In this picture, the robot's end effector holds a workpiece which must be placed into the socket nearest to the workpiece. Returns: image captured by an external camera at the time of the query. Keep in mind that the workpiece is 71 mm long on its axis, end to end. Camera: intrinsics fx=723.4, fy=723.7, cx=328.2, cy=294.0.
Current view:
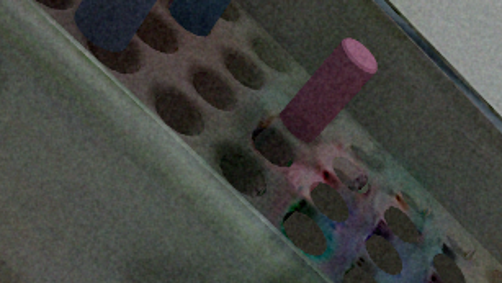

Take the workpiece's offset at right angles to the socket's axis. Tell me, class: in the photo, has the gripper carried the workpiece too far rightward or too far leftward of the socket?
It has carried it too far leftward.
